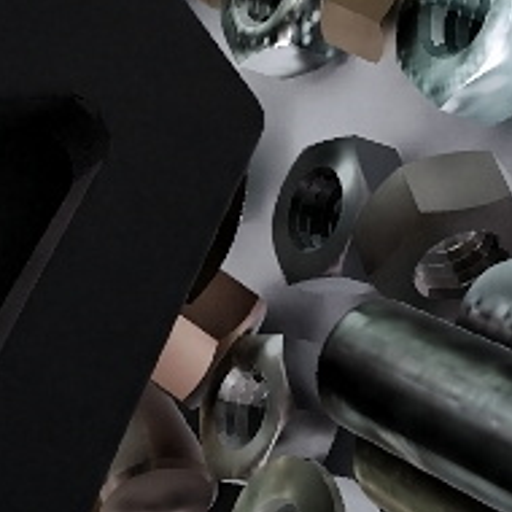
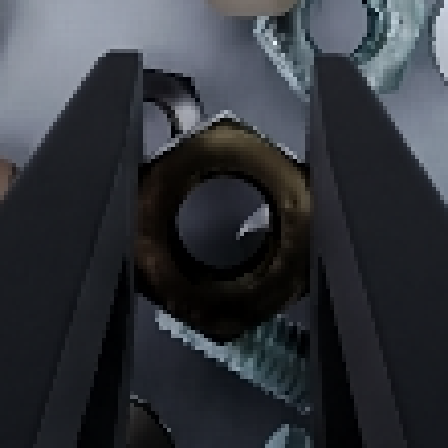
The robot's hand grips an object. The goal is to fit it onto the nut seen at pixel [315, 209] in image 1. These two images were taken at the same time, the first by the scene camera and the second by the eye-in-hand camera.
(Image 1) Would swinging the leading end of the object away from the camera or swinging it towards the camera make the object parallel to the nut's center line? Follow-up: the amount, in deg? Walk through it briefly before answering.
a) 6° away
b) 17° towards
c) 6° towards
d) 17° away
If it were straight, the object would be seen about 58° from end-on
It's seen about 64° from end-on
Its rear end leans 64 - 58 = 6° away from the camera, so its leading end points towards the camera
So: a
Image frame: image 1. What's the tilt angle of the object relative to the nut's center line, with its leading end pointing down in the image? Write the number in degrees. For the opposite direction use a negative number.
-4
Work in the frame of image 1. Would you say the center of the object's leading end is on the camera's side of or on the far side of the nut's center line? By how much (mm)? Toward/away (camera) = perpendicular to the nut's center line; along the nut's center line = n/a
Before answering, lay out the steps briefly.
Leading end at [201, 201], nut at [315, 209]
Gap along the axis ≈ 15.9 mm
Pushed straight on, it lands at [357, 245]
Its miss has a component of 51.0 px towards the camera
Scale that way ≈ 6.97 px/mm
Offset = 51.0 / 6.97 = 7.3 mm
So: 7.3 mm to the camera's side
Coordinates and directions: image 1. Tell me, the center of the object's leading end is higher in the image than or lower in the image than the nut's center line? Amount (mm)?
2.0 mm lower
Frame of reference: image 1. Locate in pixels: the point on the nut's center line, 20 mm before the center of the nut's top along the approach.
[119, 152]
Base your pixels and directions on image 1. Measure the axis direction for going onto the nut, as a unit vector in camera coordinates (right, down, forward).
[0.73, 0.28, 0.62]
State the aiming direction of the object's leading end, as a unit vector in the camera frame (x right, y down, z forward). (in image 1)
[0.81, 0.22, 0.54]
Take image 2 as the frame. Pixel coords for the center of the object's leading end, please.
[222, 216]
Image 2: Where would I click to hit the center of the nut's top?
[143, 137]
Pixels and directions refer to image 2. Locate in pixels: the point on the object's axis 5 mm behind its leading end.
[223, 225]
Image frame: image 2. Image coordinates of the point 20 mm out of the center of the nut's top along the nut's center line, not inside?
[162, 155]
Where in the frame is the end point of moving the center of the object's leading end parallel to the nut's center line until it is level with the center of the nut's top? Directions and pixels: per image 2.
[199, 194]
